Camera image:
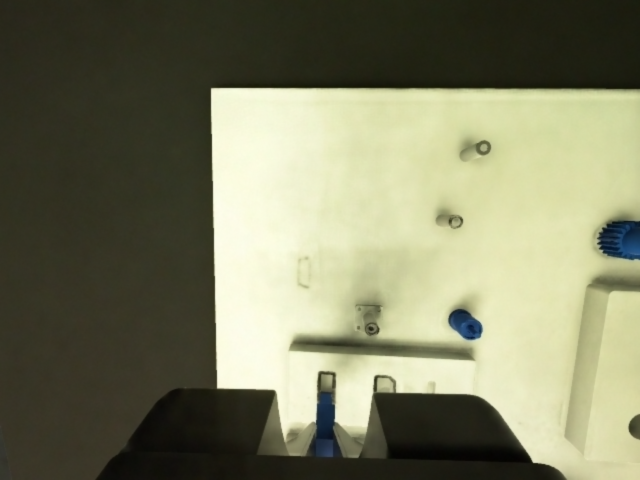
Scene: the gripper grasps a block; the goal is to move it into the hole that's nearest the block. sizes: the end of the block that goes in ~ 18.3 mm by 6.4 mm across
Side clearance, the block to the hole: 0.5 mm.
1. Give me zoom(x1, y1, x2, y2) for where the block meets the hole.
zoom(240, 320, 390, 470)
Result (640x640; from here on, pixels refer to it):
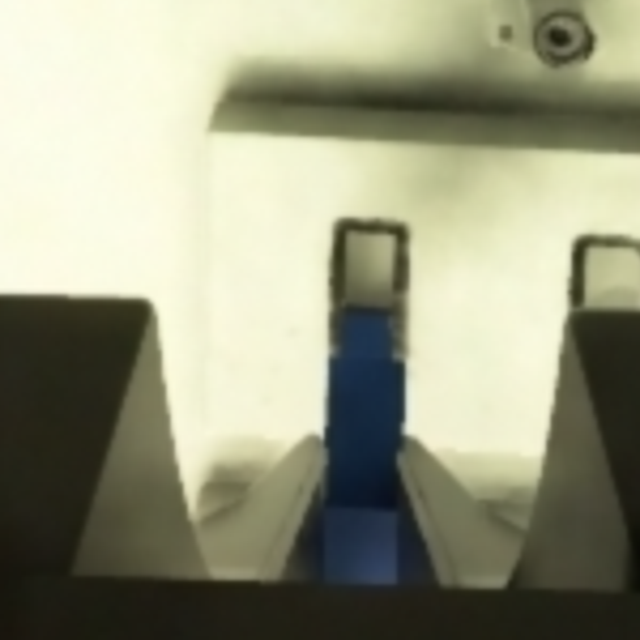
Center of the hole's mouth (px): (368, 292)
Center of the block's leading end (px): (364, 373)
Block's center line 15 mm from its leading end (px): (362, 464)
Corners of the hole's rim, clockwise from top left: (344, 231), (395, 234), (391, 353), (341, 350)
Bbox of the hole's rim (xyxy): [341, 231, 395, 353]
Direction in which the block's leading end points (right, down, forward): [0.04, -0.09, 1.00]
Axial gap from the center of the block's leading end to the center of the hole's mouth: 19 mm
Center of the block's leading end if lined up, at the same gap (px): (364, 390)
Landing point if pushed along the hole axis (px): (368, 277)

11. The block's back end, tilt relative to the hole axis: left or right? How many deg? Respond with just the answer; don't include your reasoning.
0.8 degrees right

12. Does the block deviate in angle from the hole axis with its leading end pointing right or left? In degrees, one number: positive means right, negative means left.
-0.8

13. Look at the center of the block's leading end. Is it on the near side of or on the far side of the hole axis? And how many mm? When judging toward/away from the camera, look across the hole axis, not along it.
2 mm to the near side

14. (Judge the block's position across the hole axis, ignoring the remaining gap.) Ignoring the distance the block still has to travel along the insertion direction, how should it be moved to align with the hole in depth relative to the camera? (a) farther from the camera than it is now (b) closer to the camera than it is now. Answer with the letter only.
a

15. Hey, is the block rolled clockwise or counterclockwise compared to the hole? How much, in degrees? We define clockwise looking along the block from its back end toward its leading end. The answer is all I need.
0.8 degrees clockwise

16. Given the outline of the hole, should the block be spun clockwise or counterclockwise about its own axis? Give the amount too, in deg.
0.8 degrees counterclockwise

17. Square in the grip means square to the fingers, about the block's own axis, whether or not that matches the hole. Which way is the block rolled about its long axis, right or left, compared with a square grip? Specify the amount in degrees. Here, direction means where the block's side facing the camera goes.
2.0 degrees right
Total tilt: 1.7 degrees
